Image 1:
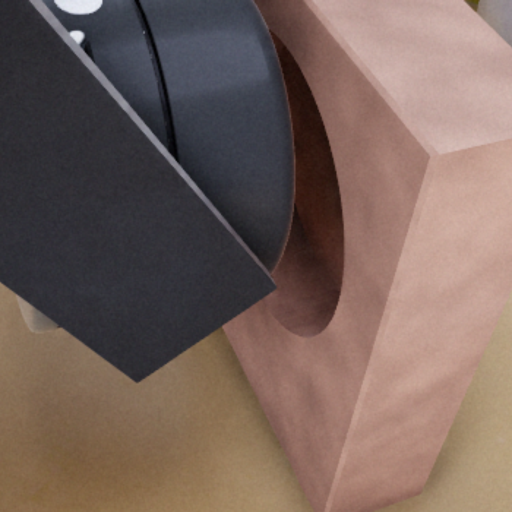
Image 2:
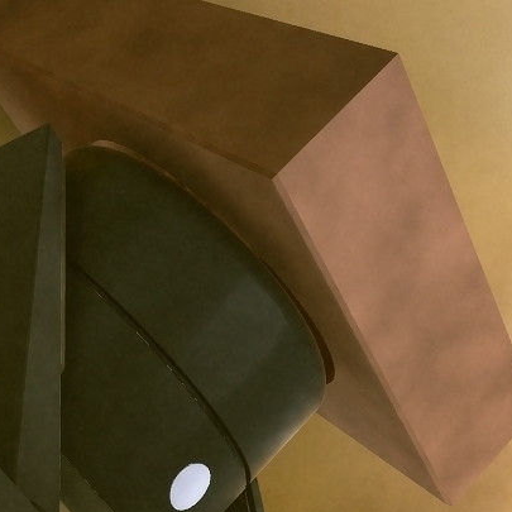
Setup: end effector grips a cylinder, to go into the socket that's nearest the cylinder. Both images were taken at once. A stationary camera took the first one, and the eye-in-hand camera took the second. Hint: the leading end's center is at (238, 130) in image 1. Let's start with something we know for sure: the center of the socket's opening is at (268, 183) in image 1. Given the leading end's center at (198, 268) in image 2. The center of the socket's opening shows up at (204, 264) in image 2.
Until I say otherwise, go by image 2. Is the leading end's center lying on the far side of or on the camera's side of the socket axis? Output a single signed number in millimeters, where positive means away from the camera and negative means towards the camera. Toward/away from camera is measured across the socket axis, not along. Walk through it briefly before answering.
Image 2: leading end at (198, 268), socket at (204, 264)
Image 1: leading end at (238, 130), socket at (268, 183)
Let g be the gap along the axis, d the offset away from image 2's camera, and s the offset downward in image 2
s ≈ -0.2 mm
In image 2 it looks 1.1 mm out along the axis: 0.97 g + 0.23 d = 1.1
In image 1 it looks -10.2 mm across the axis (down is positive): 1.0 d + 0.02 s = -10.2
Solving: g = 3.6 mm, d = -10.2 mm
Answer: -10.2

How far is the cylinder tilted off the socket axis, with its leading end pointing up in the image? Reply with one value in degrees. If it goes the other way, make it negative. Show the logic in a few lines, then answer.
Leading end at (198, 268)
20 mm back along its center line: (110, 355)
If it were straight, that would be at (109, 356)
The difference has a component of 0.9 px up in the image
At about 6.53 px/mm, that's 0.9 / 6.53 = 0.1 mm
Its rear end leans asin(0.1 / 20) = 0° that way
Answer: 0

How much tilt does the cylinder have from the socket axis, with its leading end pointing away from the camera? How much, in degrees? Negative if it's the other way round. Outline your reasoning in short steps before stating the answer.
If it were straight, the cylinder would be seen about 77° from end-on
It's seen about 74° from end-on
Its rear end leans 77 - 74 = 3° towards the camera, so its leading end points away from the camera
Answer: 3
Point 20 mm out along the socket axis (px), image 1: (161, 207)
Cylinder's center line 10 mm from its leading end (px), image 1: (183, 138)
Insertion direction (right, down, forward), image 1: [0.92, -0.23, 0.32]
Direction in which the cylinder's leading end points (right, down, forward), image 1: [0.93, -0.17, 0.32]
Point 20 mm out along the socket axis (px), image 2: (121, 346)
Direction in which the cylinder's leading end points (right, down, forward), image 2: [0.71, -0.65, 0.26]
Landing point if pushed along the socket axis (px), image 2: (214, 252)
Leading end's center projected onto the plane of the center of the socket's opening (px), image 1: (256, 126)
